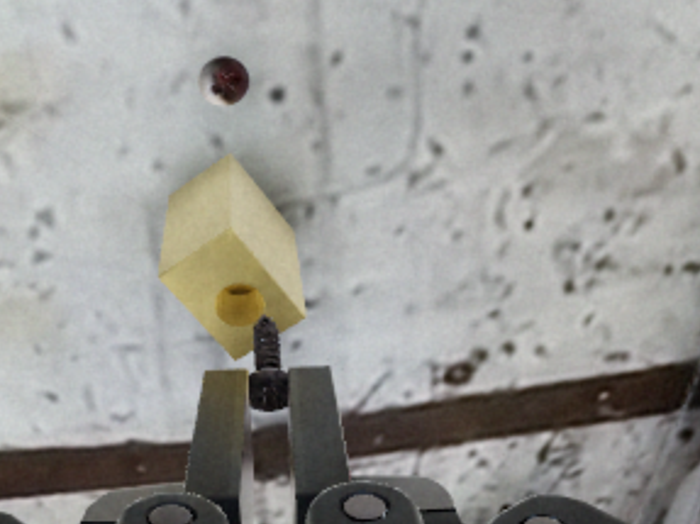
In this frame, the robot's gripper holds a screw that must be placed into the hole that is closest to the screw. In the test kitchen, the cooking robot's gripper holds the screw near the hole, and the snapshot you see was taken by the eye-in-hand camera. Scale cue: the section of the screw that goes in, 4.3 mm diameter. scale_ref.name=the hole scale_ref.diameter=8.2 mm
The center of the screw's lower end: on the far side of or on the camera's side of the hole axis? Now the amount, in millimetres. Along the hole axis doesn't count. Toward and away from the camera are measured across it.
Far side, 1.5 mm
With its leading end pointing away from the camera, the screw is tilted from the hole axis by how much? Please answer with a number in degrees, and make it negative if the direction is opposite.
-17
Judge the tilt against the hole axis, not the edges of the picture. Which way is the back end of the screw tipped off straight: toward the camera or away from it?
The back end is tipped away from the camera.
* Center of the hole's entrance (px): (239, 305)
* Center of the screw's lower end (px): (264, 316)
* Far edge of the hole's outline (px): (240, 326)
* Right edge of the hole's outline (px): (264, 304)
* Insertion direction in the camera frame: [-0.02, -0.58, 0.82]
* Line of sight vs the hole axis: 32°
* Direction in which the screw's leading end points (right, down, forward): [-0.03, -0.80, 0.60]
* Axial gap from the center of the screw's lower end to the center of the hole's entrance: 1.4 mm
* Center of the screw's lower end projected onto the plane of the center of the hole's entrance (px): (263, 312)
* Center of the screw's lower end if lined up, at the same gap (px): (239, 310)
